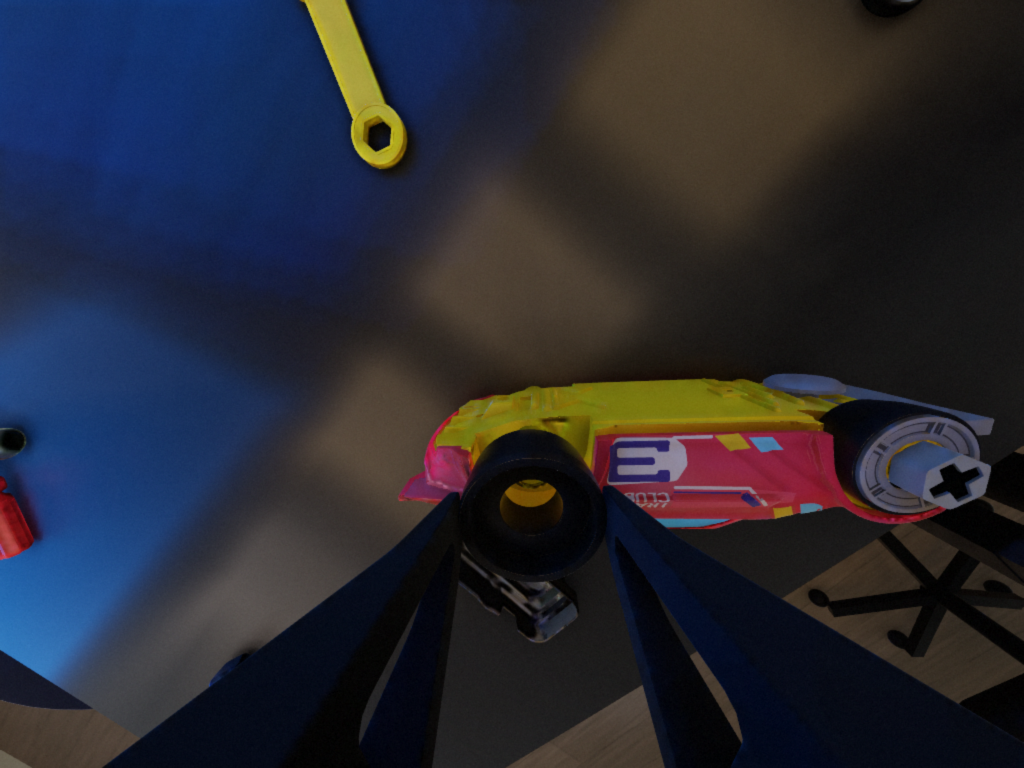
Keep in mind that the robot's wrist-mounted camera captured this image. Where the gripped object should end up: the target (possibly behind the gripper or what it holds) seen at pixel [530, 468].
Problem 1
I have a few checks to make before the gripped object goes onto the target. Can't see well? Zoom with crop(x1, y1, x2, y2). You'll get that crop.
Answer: crop(450, 390, 640, 580)
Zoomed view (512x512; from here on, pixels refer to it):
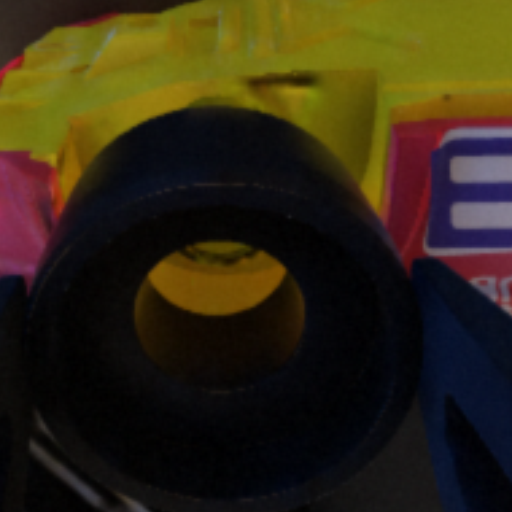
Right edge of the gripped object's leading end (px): (371,254)
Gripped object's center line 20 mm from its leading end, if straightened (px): (210,338)
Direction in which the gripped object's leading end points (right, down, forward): [0.02, -0.26, 0.97]
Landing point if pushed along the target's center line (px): (217,211)
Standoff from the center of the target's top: 10.7 mm
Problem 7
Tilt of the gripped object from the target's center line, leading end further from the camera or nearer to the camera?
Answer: Nearer
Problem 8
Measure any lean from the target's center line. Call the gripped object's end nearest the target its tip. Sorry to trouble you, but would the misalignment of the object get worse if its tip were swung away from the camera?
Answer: No
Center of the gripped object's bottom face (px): (215,248)
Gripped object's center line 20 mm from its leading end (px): (220,343)
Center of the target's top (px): (218,210)
